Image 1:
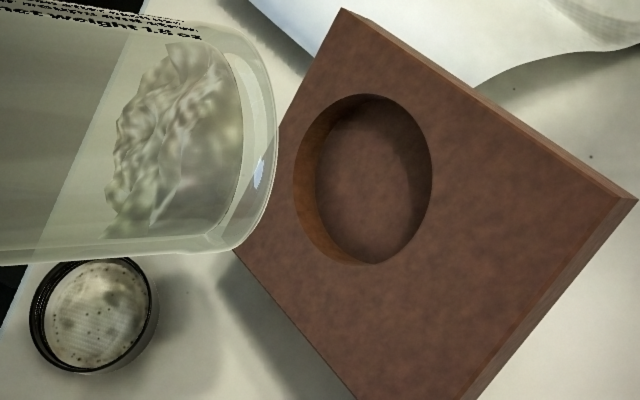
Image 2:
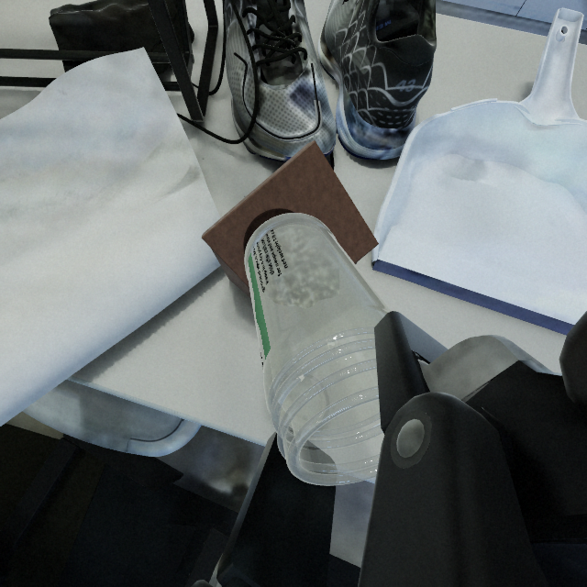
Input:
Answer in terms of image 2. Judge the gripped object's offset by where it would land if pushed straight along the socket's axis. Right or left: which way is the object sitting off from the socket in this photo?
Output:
left
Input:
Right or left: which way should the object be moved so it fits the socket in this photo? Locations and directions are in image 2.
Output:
right
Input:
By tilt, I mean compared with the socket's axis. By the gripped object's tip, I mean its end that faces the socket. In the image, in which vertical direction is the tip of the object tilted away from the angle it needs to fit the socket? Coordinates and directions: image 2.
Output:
Up
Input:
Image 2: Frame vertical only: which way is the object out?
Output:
Toward the top
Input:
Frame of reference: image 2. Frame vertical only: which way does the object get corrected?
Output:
Toward the bottom
